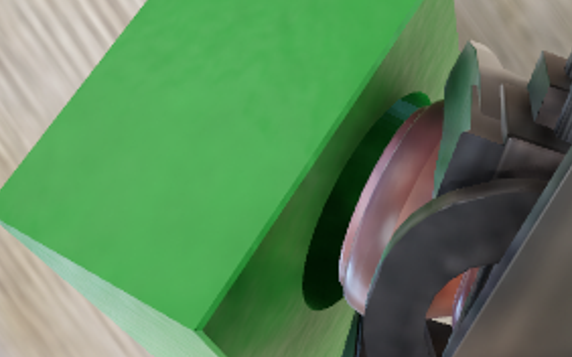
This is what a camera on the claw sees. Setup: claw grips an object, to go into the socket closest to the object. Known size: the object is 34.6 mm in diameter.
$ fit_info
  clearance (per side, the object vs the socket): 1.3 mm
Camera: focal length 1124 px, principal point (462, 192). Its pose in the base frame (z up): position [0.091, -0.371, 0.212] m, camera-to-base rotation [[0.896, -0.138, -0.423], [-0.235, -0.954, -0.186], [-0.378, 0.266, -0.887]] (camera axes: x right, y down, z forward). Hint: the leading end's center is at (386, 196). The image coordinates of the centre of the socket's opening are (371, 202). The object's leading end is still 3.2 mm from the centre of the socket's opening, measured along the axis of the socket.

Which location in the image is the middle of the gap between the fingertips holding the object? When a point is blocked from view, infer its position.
(469, 220)
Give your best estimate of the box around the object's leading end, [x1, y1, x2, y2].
[337, 105, 431, 286]
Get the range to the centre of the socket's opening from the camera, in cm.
17.4 cm
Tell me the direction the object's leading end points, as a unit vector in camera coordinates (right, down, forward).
[-0.89, -0.42, 0.16]
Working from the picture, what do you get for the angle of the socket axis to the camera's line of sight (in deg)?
72.3
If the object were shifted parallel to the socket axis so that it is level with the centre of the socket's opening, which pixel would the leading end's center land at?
(367, 186)
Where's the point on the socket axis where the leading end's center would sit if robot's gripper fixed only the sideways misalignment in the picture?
(389, 211)
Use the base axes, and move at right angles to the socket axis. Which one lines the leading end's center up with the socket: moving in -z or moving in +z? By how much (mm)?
3.8 mm -z
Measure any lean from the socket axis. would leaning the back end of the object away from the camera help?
no
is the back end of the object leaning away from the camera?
yes
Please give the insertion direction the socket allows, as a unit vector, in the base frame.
[-0.82, 0.58, 0.00]
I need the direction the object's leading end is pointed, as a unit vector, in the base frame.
[-0.81, 0.58, 0.08]
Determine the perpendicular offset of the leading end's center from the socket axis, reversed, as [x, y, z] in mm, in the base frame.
[-2.3, -3.2, -3.8]
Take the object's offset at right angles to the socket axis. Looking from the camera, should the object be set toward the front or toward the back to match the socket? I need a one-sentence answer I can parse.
It should be set toward the back.
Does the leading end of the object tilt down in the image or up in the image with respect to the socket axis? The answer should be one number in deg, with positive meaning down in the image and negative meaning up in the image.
+1.9
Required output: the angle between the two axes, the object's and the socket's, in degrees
4.9
